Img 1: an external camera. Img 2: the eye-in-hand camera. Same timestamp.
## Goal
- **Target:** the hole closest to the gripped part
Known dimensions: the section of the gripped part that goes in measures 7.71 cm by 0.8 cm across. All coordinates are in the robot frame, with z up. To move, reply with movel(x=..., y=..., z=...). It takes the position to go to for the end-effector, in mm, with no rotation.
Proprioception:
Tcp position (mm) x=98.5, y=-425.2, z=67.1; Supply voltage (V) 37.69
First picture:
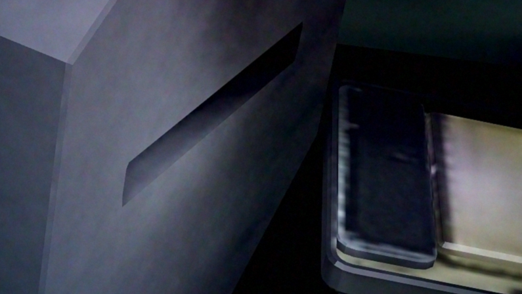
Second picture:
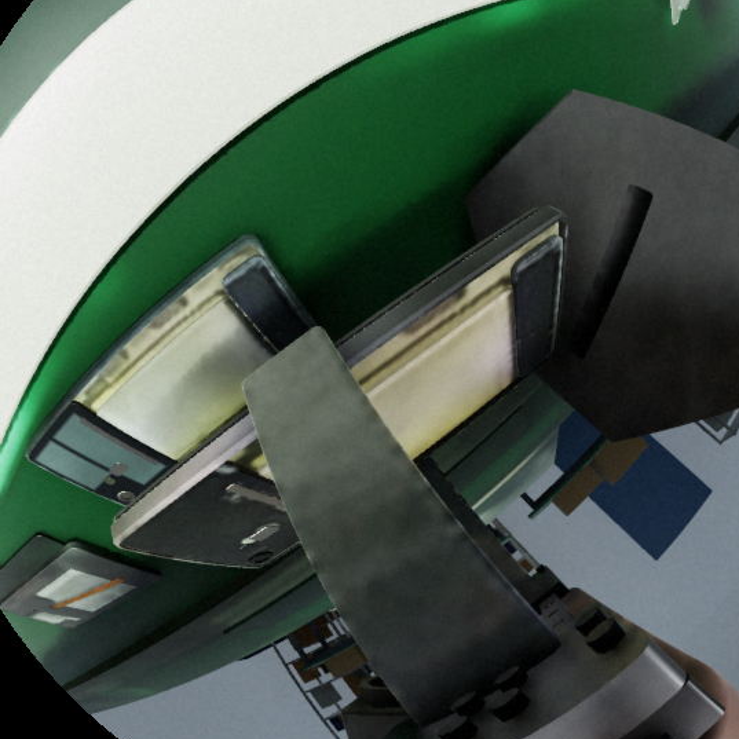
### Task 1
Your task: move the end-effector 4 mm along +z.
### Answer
movel(x=98.5, y=-425.2, z=71.1)
